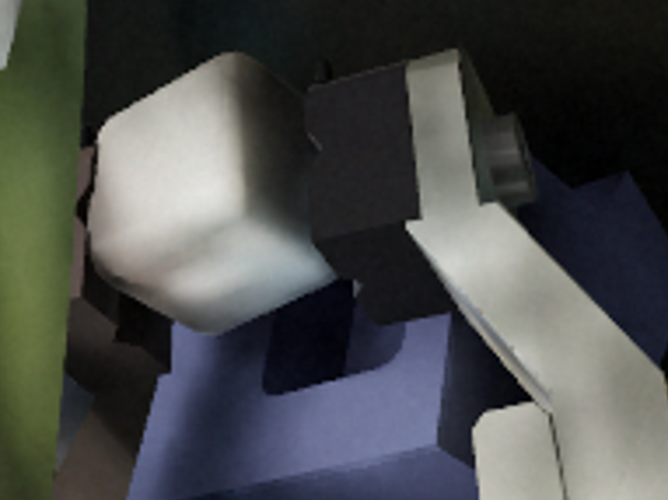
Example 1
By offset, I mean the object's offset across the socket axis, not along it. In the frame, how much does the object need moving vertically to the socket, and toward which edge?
2 mm, toward the bottom edge

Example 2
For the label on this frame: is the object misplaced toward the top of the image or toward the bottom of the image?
Top

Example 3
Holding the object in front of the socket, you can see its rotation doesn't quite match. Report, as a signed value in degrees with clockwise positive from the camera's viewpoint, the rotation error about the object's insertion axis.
-10 degrees

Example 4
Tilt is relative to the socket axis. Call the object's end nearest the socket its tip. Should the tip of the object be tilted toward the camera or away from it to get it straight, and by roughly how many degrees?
Toward the camera, 7°

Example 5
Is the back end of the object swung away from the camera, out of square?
No

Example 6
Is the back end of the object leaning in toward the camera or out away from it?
toward
